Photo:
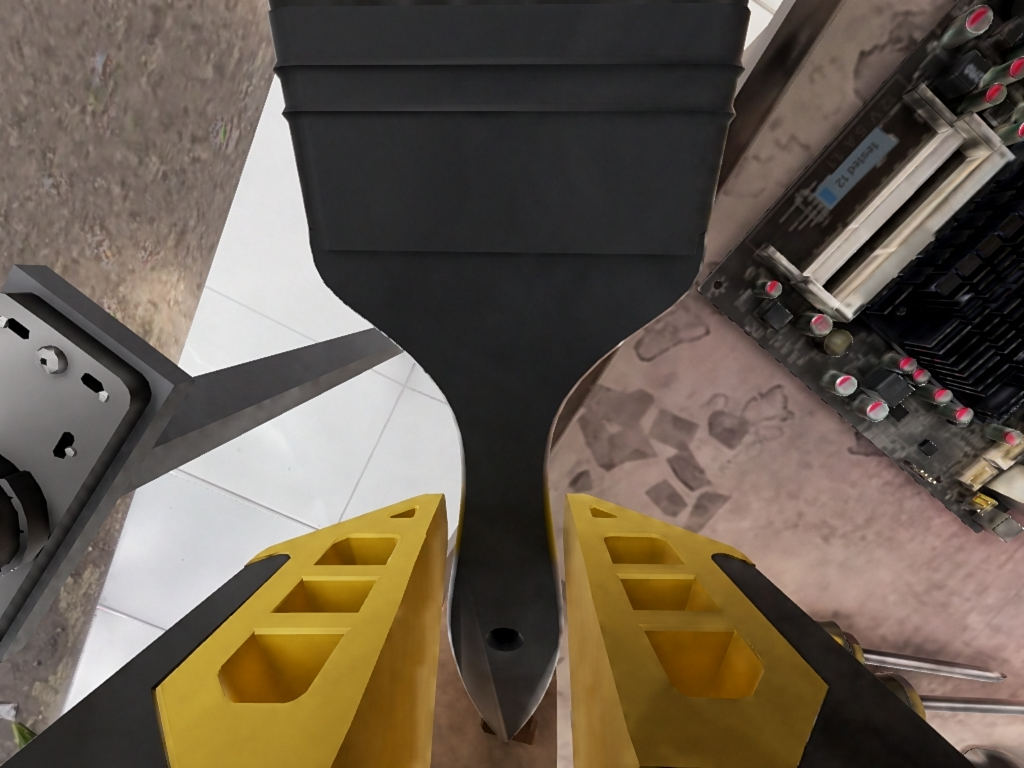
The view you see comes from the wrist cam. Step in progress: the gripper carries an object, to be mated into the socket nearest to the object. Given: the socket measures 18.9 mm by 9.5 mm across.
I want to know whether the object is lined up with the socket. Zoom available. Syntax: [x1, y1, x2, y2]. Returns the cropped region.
[390, 538, 620, 768]
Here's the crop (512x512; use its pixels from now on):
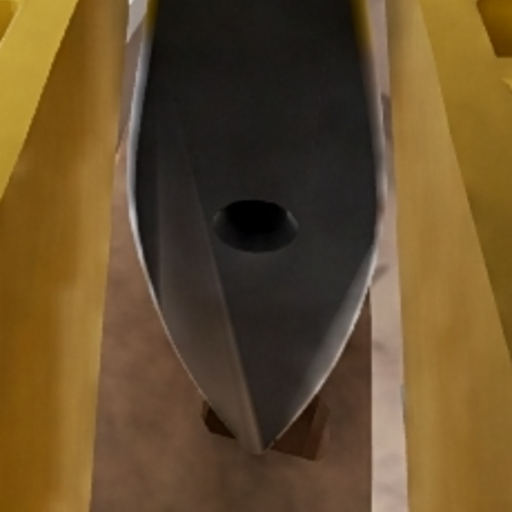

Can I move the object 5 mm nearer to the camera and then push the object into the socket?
No. That move goes the wrong way. Swing the object's rear end 9 degrees to the right and 14 degrees further from the camera, pivoting on its leading end. Roll it 4 degrees clockwise, as seen from its rear end. Move the object 5 mm further from the camera. Then push it straight in.

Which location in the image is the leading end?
[257, 435]

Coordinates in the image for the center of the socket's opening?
[266, 413]

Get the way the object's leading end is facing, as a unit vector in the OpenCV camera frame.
[-0.01, 0.90, 0.43]

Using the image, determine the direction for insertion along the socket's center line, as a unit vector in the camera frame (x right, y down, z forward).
[-0.22, 0.94, 0.25]

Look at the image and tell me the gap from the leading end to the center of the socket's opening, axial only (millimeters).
1 mm

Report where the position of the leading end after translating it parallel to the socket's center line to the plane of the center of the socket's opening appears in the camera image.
[255, 443]

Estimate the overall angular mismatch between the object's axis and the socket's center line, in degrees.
17 degrees
